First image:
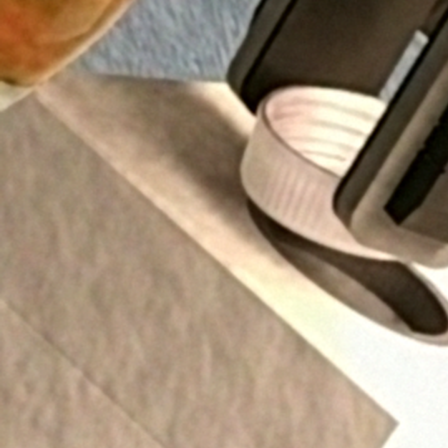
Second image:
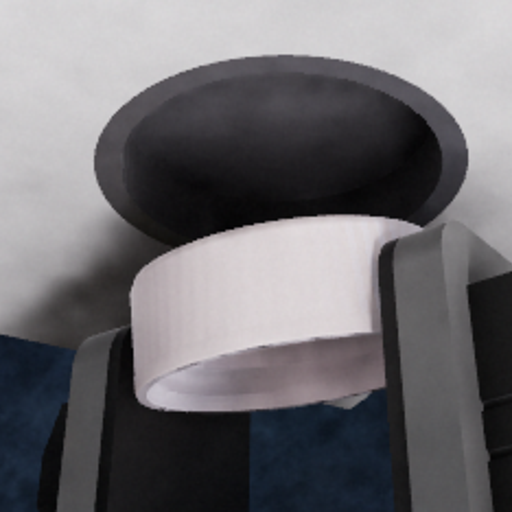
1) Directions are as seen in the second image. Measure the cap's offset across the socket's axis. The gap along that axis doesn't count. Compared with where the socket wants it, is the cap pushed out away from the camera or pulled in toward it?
Pushed out

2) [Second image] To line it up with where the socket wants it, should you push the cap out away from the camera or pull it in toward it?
Pull in

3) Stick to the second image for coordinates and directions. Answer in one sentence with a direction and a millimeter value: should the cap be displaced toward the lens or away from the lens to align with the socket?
It should be displaced 7.0 mm toward the lens.

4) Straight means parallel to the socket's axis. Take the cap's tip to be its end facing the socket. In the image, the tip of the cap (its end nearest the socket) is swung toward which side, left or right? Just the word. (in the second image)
left

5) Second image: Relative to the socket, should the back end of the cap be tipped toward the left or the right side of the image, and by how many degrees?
Toward the left side, 7 degrees

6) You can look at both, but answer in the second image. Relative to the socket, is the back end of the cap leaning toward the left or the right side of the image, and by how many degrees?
Toward the right side, 7 degrees

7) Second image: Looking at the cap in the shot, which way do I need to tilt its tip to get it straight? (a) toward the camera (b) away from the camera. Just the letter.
b

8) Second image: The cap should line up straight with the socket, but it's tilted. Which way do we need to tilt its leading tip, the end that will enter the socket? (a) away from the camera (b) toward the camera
a

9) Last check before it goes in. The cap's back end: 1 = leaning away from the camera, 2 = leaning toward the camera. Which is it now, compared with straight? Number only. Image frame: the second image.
1
